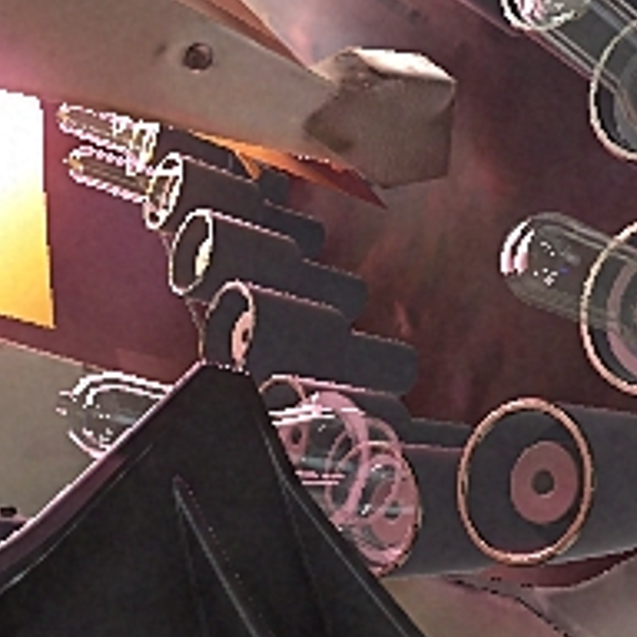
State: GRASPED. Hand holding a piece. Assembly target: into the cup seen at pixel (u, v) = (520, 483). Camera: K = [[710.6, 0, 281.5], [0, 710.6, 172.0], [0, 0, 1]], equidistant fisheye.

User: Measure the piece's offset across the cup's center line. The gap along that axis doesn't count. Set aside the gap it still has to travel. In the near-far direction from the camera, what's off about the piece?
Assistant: It's too far from the camera.
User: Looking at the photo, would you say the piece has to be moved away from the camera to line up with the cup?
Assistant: No
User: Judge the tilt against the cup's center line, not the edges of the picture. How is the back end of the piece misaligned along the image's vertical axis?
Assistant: Tilted up
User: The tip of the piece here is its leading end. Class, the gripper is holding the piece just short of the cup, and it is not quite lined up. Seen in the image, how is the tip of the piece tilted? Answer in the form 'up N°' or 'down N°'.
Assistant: down 4°
